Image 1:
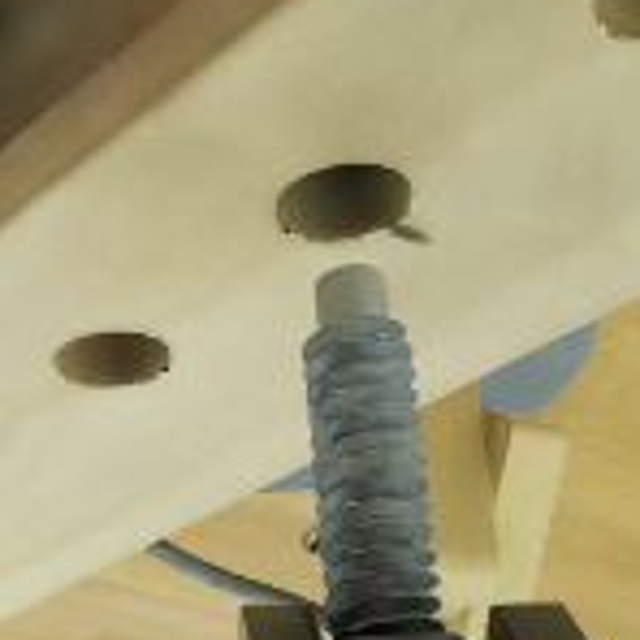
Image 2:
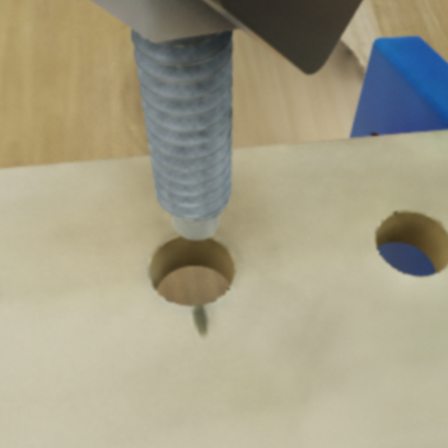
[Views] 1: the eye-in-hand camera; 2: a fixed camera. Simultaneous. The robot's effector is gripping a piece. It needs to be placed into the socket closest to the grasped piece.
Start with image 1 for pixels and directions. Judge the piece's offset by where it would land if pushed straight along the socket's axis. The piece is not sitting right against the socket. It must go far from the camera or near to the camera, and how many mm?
Far from the camera, by 2.2 mm.
